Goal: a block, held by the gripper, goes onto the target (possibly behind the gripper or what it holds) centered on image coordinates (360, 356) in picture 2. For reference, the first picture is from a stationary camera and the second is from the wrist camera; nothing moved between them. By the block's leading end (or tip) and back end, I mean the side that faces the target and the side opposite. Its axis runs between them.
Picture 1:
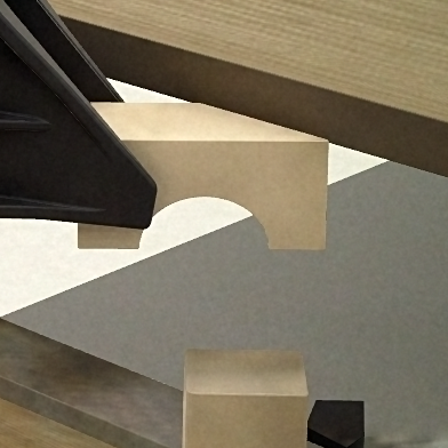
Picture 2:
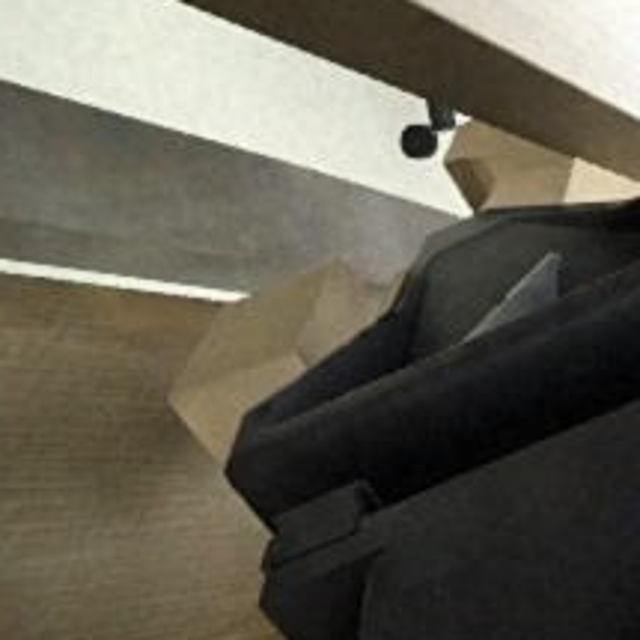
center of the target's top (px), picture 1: (245, 370)
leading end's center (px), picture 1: (199, 228)
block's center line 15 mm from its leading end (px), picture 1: (200, 173)
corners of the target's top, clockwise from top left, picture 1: (183, 347), (302, 349), (309, 394), (185, 393)
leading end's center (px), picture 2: (462, 284)
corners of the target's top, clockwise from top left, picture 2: (341, 252), (418, 360), (380, 466), (292, 353)
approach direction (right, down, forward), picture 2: [-0.88, 0.33, 0.34]
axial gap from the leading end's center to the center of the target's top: 33.3 mm
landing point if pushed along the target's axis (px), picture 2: (301, 343)
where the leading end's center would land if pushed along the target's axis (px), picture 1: (196, 349)

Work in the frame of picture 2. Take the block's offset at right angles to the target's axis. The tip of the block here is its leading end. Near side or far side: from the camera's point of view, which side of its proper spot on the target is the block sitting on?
Near side

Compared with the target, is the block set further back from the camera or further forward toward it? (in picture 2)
Further forward

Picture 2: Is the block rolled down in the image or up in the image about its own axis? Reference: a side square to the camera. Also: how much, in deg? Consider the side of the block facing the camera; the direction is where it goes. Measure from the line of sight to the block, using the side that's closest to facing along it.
29 degrees down

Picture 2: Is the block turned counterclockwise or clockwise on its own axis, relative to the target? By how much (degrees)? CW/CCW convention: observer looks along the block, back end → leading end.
0 degrees

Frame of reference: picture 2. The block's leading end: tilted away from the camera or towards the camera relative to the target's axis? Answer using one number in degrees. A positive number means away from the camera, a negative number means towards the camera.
0

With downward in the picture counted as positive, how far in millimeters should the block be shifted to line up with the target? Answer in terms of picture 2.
+5.9 mm

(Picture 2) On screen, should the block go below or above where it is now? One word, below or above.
below
